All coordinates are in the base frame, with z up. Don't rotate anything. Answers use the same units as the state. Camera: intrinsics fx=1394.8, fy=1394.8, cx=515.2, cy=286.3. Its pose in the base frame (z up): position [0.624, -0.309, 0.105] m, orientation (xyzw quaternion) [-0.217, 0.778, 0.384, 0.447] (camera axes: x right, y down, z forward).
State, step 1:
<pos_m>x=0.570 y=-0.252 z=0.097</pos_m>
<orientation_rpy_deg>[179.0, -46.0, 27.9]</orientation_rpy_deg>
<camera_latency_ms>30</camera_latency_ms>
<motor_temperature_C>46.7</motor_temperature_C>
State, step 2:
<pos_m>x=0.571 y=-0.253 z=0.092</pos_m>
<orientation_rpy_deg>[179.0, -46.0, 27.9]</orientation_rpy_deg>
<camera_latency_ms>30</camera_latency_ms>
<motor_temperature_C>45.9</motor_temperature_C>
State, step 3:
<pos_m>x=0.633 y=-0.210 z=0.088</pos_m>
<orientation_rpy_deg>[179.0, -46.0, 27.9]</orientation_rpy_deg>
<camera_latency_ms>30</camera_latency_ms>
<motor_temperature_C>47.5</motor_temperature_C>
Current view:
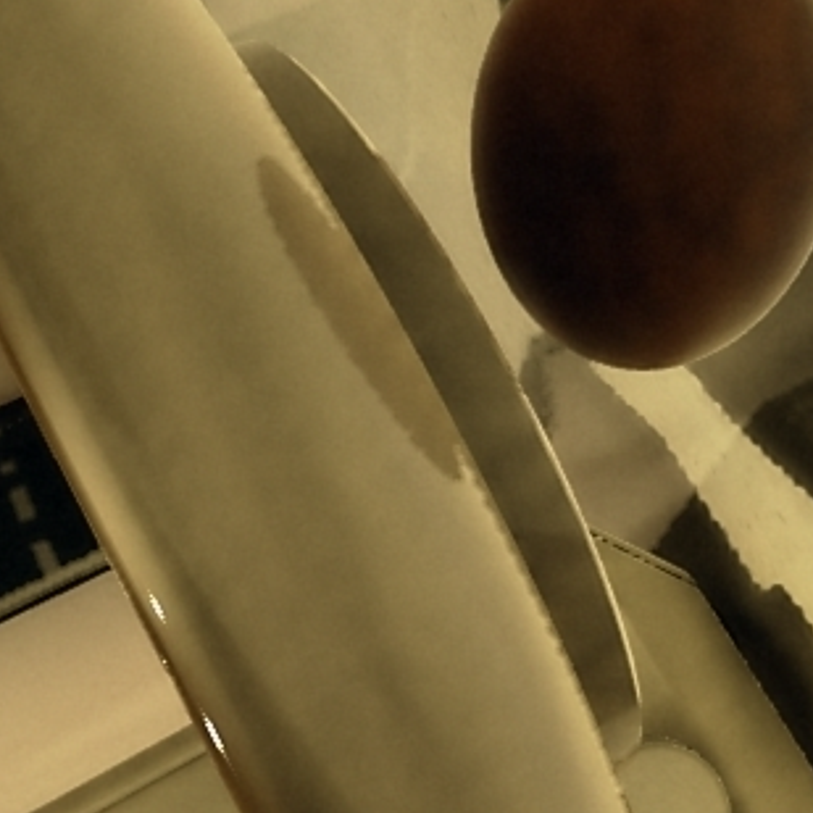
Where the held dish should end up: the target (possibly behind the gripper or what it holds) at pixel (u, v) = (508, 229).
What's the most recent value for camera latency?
30 ms
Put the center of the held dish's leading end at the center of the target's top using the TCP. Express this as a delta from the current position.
x=0.009 y=-0.012 z=-0.016
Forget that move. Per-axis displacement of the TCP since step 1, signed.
x=0.063 y=0.042 z=-0.009
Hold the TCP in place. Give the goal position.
x=0.633 y=-0.210 z=0.088
